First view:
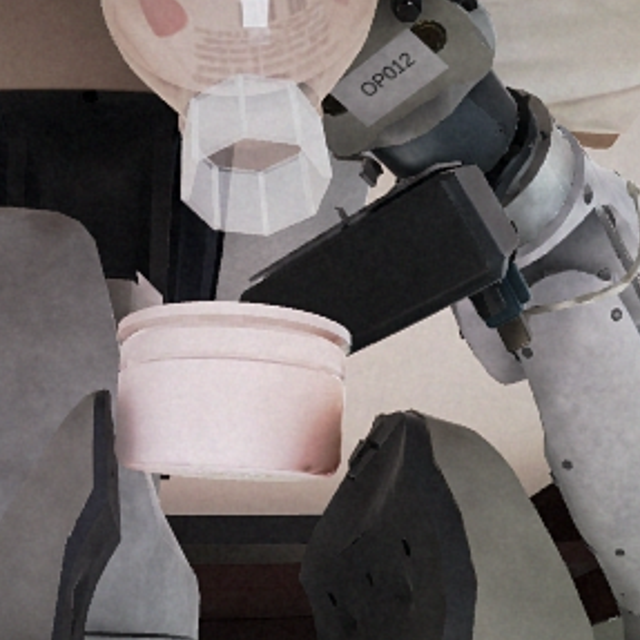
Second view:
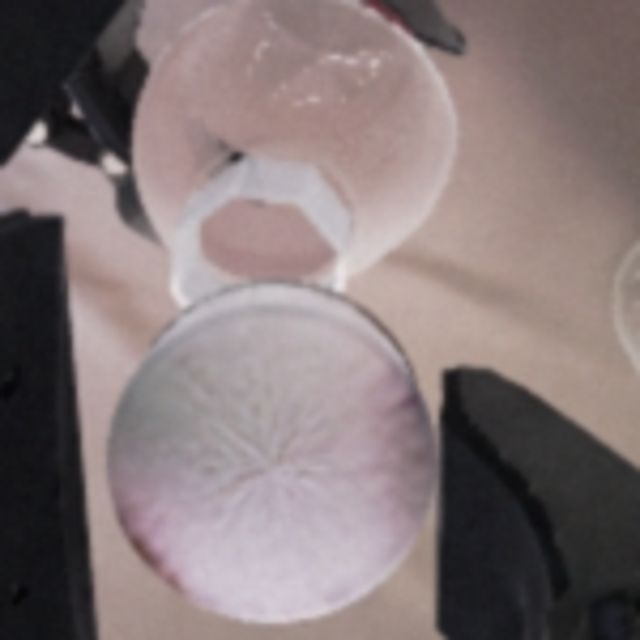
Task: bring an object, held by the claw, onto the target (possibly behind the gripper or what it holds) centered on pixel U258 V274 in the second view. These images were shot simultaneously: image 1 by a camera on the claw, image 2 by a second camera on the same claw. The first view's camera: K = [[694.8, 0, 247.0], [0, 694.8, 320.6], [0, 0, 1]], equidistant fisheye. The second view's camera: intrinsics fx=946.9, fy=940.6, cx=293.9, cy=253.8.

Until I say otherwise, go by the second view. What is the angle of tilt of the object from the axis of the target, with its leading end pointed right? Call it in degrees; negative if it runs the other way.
0
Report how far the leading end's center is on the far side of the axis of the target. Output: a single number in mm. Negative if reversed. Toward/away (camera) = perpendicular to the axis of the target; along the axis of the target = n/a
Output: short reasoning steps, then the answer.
The second view: leading end at (275, 422), target at (258, 274)
The first view: leading end at (234, 337), target at (256, 187)
Let g be the gap along the axis, d the offset away from the second view's camera, and s the offset to the right in the second view
s ≈ 6.5 mm
In the second view it looks 15.8 mm out along the axis: 0.4 g + 0.91 d - 0.05 s = 15.8
In the first view it looks 21.1 mm out along the axis: 0.73 g - 0.63 d - 0.26 s = 21.1
Solving: g = 33.7 mm, d = 2.9 mm
So: 2.9
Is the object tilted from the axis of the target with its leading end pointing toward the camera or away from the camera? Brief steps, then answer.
Leading end at (275, 422)
10 mm back along its center line: (273, 446)
If it were straight, that would be at (266, 472)
The difference has a component of 24.1 px toward the camera
At about 8.06 px/mm, that's 24.1 / 8.06 = 3.0 mm
Its rear end leans asin(3.0 / 10) = 17° that way, so its leading end points away from the camera
So: Away
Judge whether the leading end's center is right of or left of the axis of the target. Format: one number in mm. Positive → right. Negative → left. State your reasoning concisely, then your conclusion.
Leading end at (275, 422), target at (258, 274)
Gap along the axis ≈ 33.9 mm
Pushed straight on, it lands at (297, 301)
Its miss has a component of 44.3 px right
Scale that way ≈ 6.79 px/mm
Offset = 44.3 / 6.79 = 6.5 mm
So: 6.5
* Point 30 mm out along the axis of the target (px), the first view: (268, 329)
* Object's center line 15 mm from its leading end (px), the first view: (229, 440)
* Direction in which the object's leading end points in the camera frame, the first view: [0.05, -0.96, 0.28]
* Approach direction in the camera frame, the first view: [-0.05, -0.84, 0.54]
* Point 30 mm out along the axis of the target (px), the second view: (229, 372)
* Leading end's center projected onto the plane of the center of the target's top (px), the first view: (226, 169)
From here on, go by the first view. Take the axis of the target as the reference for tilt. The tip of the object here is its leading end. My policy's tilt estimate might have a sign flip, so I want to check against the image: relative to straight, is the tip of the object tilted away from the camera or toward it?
The tip is tilted toward the camera.
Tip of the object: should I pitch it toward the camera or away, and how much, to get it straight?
Away, 16°
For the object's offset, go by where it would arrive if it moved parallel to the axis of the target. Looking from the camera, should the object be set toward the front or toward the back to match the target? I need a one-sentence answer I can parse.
It should be set toward the back.
